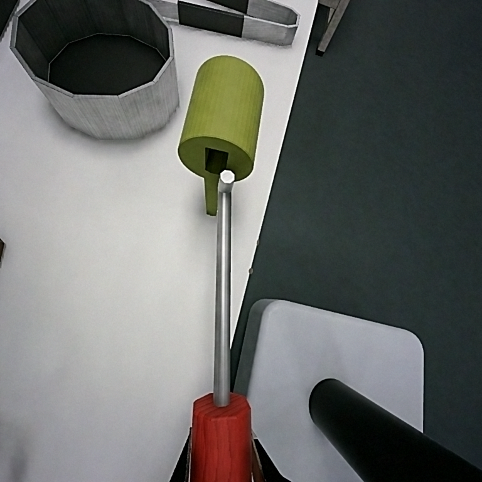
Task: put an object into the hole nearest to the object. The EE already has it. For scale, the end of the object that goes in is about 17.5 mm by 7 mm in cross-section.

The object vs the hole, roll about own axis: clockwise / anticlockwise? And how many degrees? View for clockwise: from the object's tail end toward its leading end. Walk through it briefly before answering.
Across its leading end, its midline runs from (219, 178) to (232, 179)
Matched to the hole, that would run from (219, 178) to (232, 179)
So it's rolled about 0°
=> 0°
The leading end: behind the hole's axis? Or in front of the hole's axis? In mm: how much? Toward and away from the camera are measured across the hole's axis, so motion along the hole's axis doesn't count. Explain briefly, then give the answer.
Leading end at (225, 178), hole at (215, 163)
Gap along the axis ≈ 5.7 mm
Pushed straight in, it lands at (227, 169)
Its miss has a component of 3.5 px away from the viewer
Scale that way ≈ 1.08 px/mm
Offset = 3.5 / 1.08 = 3.2 mm
=> 3.2 mm behind
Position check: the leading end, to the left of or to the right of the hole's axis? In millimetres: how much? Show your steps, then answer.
Leading end at (225, 178), hole at (215, 163)
Gap along the axis ≈ 5.7 mm
Pushed straight in, it lands at (227, 169)
Its miss has a component of 12.5 px to the right
Scale that way ≈ 1.97 px/mm
Offset = 12.5 / 1.97 = 6.3 mm
=> 6.3 mm right
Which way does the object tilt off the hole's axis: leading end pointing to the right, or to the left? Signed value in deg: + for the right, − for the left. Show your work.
Leading end at (225, 178)
50 mm back along its center line: (224, 276)
If it were straight, that would be at (208, 275)
The difference has a component of 16.1 px to the right
At about 2.16 px/mm, that's 16.1 / 2.16 = 7.5 mm
Its tail end leans asin(7.5 / 50) = 9° that way, so its leading end points to the left
=> -9
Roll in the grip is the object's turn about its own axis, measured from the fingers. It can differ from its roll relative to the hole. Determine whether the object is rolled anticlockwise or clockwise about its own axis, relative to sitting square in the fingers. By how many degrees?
0°
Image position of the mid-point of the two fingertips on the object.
(219, 428)
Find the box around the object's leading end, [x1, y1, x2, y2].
[218, 169, 233, 186]
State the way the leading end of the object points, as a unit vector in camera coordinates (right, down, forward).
[0.00, -0.97, 0.24]
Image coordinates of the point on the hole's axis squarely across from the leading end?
(213, 172)
